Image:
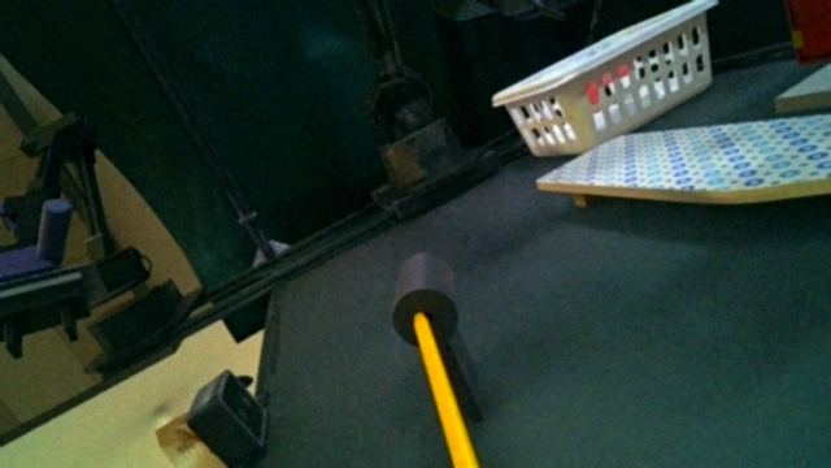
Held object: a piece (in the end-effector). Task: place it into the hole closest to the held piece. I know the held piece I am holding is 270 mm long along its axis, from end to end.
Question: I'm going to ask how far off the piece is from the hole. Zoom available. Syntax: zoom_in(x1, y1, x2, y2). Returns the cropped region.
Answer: zoom_in(360, 250, 490, 380)
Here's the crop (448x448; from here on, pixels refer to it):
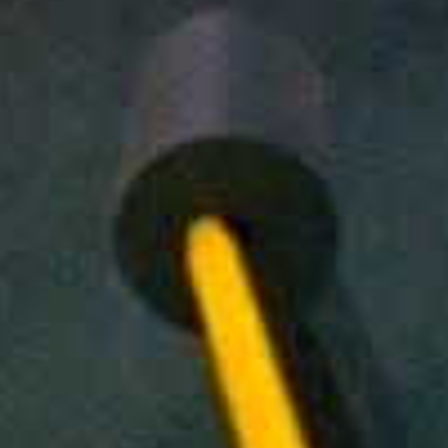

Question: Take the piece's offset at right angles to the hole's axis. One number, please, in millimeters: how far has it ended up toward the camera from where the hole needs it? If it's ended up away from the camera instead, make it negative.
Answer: +2.9 mm

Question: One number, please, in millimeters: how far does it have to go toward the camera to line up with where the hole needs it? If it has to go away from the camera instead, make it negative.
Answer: -2.9 mm

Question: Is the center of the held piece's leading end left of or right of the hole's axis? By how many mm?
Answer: 3.3 mm left

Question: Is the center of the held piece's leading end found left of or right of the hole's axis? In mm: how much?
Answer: 3.3 mm left

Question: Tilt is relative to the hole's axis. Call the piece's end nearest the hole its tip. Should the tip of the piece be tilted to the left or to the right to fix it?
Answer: The tip should be tilted to the right.
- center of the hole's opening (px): (225, 239)
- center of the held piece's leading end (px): (202, 222)
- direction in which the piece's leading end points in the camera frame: [-0.14, -0.30, 0.94]
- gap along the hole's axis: 1.1 mm
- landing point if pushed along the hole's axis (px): (202, 218)
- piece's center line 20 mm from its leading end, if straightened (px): (198, 295)
